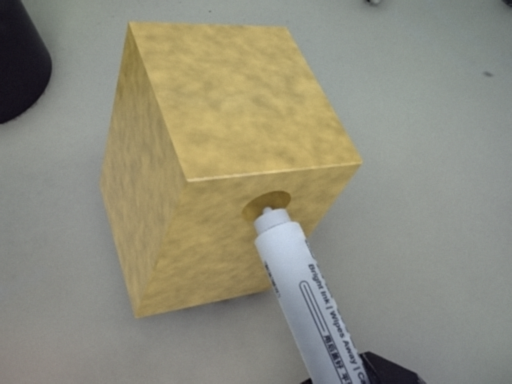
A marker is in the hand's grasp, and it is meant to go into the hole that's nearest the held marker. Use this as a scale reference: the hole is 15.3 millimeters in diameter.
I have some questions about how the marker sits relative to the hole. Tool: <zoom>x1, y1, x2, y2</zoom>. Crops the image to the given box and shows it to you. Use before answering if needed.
<zoom>160, 90, 410, 340</zoom>
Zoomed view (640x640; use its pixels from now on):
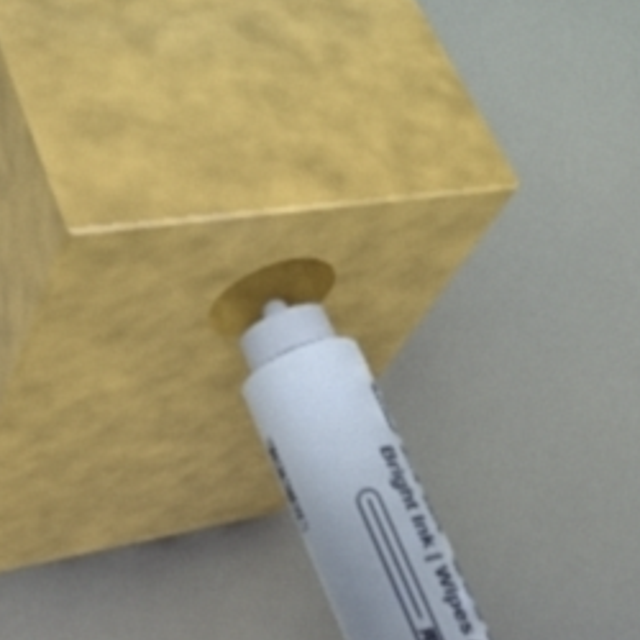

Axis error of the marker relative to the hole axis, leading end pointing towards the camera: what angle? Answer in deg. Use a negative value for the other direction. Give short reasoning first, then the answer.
If it were straight, the marker would be seen about 63° from end-on
It's seen about 70° from end-on
Its rear end leans 70 - 63 = 7° farther from the camera, so its leading end points closer to the camera
So: 7

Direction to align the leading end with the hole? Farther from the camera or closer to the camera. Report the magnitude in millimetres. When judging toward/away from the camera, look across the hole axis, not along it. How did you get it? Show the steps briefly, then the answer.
Leading end at [270, 301], hole at [272, 298]
Gap along the axis ≈ 2.4 mm
Pushed straight in, it lands at [262, 283]
Its miss has a component of 17.5 px closer to the camera
Scale that way ≈ 4.16 px/mm
Offset = 17.5 / 4.16 = 4.2 mm
So: 4.2 mm farther

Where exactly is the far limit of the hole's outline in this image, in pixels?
[284, 326]

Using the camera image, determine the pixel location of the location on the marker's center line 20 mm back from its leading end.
[343, 467]

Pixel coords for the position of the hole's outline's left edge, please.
[209, 326]

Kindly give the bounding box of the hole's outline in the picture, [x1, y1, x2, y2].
[208, 258, 335, 337]

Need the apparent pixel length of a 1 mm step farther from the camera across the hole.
4.1

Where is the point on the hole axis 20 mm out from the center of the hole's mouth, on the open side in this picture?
[339, 452]

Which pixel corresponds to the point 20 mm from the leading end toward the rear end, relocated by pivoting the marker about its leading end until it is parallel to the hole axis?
[340, 460]
